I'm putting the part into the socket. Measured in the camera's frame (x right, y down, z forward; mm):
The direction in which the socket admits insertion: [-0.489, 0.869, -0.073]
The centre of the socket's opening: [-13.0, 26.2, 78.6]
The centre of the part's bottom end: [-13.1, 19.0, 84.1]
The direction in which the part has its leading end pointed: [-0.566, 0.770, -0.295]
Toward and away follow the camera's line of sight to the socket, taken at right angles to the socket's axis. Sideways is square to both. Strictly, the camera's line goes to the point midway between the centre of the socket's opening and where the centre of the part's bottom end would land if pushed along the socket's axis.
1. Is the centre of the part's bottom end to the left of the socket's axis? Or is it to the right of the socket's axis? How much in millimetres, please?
3.6 mm left

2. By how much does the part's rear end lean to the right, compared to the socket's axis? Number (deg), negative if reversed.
7

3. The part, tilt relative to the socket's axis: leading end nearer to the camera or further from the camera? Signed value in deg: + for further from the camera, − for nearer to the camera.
-13

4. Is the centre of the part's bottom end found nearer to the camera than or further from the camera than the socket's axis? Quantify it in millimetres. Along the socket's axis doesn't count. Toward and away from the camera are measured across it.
5.0 mm further
